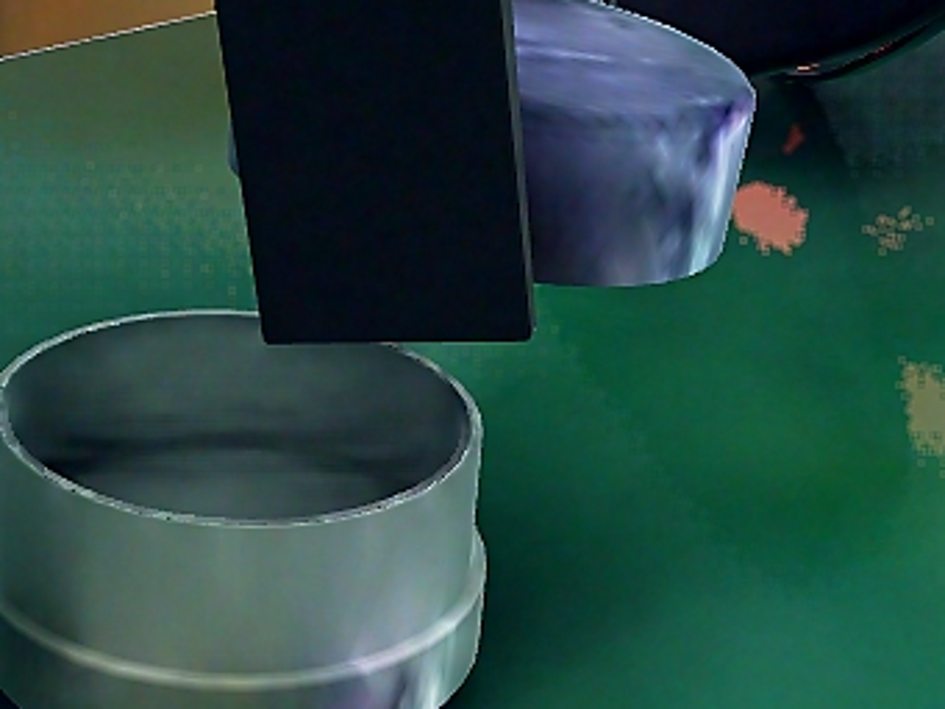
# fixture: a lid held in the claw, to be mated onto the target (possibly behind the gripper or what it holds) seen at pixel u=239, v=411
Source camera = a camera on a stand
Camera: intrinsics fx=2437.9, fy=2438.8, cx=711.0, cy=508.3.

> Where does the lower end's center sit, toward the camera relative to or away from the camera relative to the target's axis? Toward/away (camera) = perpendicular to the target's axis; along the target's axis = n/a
away
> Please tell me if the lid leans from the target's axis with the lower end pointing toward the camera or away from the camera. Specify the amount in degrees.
toward, 3.7°
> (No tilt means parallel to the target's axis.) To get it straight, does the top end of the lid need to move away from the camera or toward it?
Toward
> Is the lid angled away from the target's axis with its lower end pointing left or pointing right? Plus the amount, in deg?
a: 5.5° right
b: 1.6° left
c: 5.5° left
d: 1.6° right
c
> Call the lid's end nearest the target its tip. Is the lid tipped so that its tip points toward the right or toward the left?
Its tip points toward the left.
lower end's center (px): [478, 191]
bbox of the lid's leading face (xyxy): [227, 109, 722, 286]
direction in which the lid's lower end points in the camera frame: [-0.21, 0.89, 0.39]
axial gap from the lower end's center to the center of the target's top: 22.4 mm
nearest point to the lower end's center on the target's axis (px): [246, 237]
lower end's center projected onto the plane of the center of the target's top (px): [464, 354]
